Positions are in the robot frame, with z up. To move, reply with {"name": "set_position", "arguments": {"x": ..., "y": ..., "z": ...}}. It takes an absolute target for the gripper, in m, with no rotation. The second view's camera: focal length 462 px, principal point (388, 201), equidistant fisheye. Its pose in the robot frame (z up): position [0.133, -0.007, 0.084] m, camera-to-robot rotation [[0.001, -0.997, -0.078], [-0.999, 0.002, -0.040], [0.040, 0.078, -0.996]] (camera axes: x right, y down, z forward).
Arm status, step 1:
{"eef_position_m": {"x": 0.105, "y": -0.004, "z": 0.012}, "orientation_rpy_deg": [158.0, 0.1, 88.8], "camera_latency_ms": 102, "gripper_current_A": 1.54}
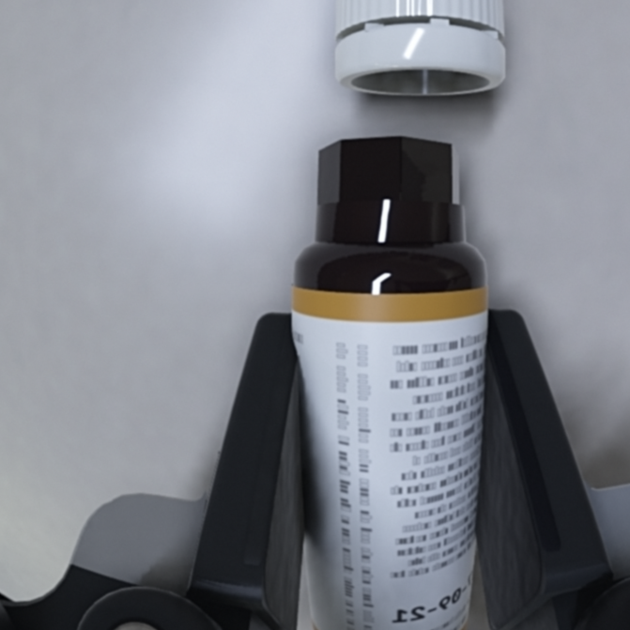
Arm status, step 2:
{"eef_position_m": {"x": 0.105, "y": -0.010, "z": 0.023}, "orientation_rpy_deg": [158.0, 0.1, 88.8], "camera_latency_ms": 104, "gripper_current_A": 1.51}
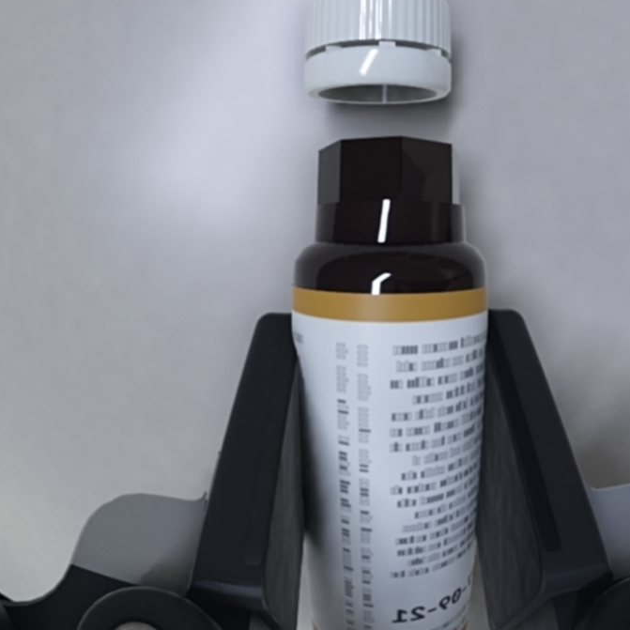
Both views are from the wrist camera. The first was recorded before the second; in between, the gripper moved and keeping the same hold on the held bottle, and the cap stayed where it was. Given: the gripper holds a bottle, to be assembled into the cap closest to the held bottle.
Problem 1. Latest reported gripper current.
1.51 A
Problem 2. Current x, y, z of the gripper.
{"x": 0.105, "y": -0.010, "z": 0.023}
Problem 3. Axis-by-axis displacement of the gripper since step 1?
{"x": 0.000, "y": -0.006, "z": 0.011}
